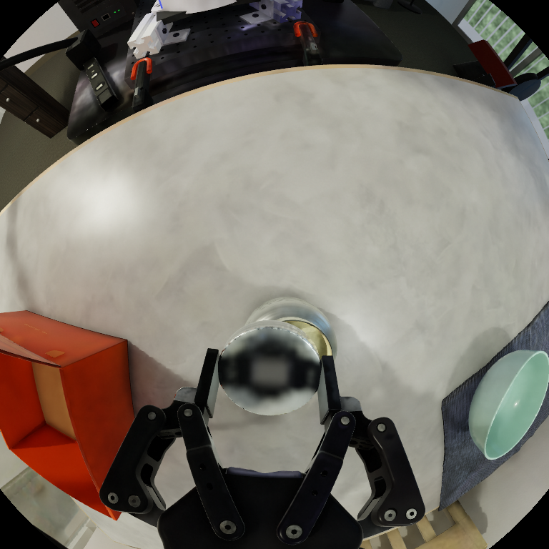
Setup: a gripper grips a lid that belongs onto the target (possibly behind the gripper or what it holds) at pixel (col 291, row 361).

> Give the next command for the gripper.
Tilt the lid's tail end 7° toward the viewer, pivoting on its leading end. Shift the lid 14.4 mm to the right and 2.2 mm away from the viewer. Then slide it straight on.

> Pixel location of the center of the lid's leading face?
(270, 366)

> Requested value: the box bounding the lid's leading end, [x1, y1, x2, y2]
[221, 319, 319, 405]

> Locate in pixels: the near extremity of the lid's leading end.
(264, 319)

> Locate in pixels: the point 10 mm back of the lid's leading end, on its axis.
(269, 373)

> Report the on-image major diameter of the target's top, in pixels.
85 px

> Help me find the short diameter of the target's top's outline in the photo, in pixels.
77 px

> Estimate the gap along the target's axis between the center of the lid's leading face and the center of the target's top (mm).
11.2 mm

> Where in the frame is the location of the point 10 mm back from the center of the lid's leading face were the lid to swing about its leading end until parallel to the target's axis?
(270, 372)

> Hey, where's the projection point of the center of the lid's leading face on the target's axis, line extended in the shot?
(292, 367)

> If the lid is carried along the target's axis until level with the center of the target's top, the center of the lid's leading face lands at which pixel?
(270, 360)
